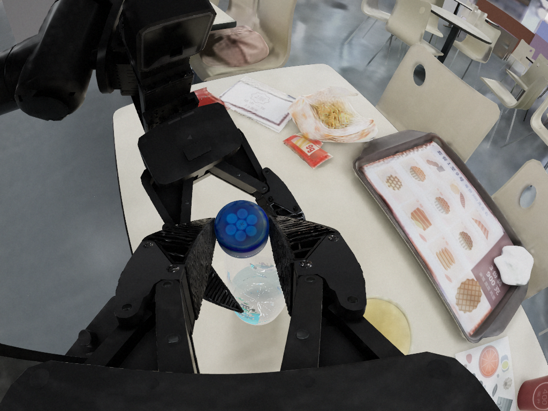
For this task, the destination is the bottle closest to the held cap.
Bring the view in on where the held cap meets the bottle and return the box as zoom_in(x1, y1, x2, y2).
zoom_in(180, 170, 330, 320)
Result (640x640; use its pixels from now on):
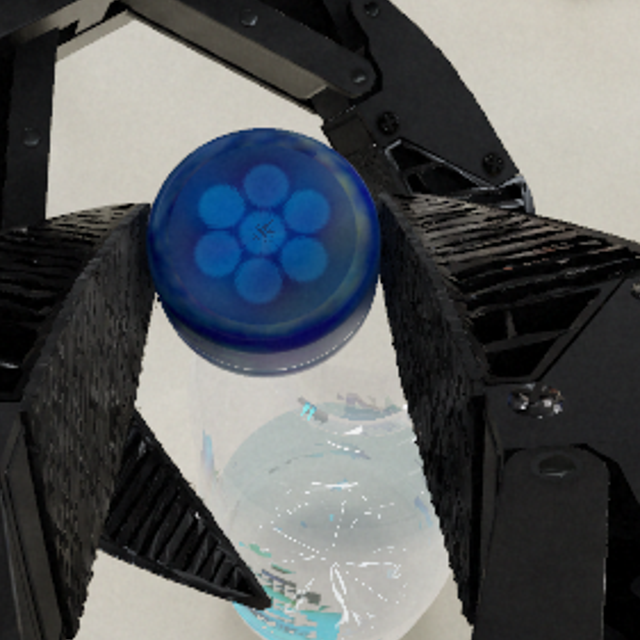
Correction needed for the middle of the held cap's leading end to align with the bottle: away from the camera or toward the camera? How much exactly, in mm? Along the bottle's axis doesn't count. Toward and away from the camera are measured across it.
Away, 1 mm
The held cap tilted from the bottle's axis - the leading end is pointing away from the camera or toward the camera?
Away
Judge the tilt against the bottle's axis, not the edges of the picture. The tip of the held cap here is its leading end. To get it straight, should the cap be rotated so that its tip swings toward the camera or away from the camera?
Toward the camera
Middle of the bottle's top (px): (366, 302)
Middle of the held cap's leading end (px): (267, 269)
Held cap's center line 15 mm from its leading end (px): (262, 236)
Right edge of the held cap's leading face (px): (378, 274)
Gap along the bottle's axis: 11 mm
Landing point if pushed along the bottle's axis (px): (268, 301)
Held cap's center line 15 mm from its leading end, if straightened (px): (264, 218)
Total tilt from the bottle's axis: 9 degrees
